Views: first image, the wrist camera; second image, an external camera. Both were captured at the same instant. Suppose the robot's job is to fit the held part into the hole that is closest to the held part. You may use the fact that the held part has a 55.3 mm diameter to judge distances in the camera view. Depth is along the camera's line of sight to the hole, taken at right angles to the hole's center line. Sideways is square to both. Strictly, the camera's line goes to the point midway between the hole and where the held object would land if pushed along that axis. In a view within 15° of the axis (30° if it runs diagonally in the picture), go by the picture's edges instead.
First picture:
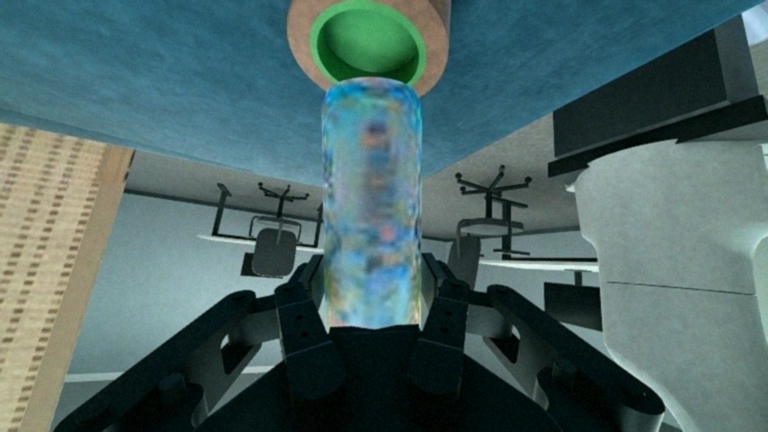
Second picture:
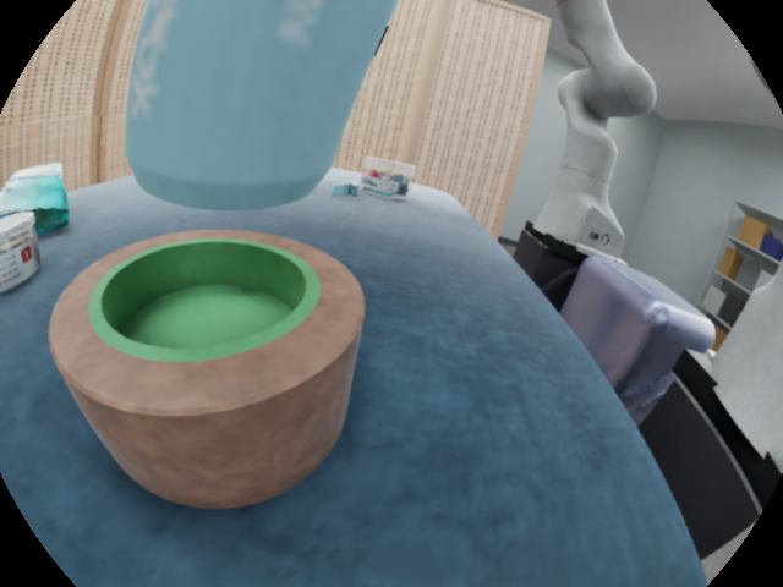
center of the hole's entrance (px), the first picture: (368,59)
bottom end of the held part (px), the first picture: (372,98)
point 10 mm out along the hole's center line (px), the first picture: (366,73)
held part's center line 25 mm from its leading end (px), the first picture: (372,143)
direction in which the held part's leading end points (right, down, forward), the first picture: [0.00, -1.00, -0.05]
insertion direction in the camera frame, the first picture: [0.10, -0.98, 0.20]
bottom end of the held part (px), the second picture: (227,165)
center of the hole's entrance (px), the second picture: (202,278)
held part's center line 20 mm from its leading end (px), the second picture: (241,92)
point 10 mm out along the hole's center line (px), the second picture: (200,245)
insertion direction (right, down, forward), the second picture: [-0.21, 0.87, 0.44]
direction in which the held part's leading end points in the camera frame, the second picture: [-0.37, 0.72, 0.59]
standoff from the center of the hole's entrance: 30.6 mm
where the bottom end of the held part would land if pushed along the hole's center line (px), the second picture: (224,270)
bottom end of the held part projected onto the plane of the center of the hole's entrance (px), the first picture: (377,52)
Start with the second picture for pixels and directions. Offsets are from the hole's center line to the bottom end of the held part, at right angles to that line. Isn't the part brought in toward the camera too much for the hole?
No
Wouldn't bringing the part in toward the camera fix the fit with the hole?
Yes
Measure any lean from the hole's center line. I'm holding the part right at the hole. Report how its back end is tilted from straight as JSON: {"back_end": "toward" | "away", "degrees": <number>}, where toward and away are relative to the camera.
{"back_end": "toward", "degrees": 15}
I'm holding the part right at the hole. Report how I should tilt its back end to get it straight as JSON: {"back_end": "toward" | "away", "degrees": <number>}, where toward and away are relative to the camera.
{"back_end": "away", "degrees": 15}
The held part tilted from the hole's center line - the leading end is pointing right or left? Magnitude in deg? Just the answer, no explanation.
2 degrees left
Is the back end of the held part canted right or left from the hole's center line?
right
